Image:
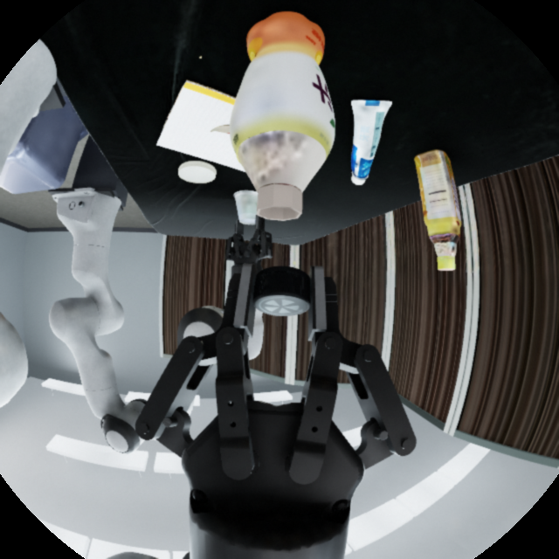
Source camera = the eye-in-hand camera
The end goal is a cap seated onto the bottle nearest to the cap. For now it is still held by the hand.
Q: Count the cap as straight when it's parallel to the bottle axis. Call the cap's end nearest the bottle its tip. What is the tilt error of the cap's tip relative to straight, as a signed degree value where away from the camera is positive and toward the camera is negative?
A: +27°

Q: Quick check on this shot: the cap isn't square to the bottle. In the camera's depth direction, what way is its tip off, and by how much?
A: Away from the camera, 27°

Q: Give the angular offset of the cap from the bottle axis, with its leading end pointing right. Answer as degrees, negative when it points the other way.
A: 1

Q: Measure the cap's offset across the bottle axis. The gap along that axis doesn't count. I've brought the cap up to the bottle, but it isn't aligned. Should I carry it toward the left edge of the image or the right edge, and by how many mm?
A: The left edge, 3.6 mm

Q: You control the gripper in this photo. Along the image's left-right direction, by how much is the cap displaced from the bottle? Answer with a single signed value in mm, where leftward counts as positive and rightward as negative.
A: -3.6 mm

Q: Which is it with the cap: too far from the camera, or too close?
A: Too far from the camera, 9.6 mm.

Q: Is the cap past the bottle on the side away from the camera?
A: Yes

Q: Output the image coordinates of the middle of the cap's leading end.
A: [282, 280]

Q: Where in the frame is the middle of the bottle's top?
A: [278, 213]

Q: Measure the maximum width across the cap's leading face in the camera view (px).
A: 55

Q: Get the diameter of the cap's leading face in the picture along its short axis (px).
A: 27

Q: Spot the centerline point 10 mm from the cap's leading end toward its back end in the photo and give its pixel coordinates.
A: [282, 296]

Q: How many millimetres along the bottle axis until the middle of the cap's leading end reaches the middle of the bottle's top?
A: 36.4 mm

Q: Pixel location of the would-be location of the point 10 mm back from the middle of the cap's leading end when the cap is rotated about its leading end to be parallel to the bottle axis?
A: [282, 298]

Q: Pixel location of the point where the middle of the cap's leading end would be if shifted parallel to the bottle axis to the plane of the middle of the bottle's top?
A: [284, 219]
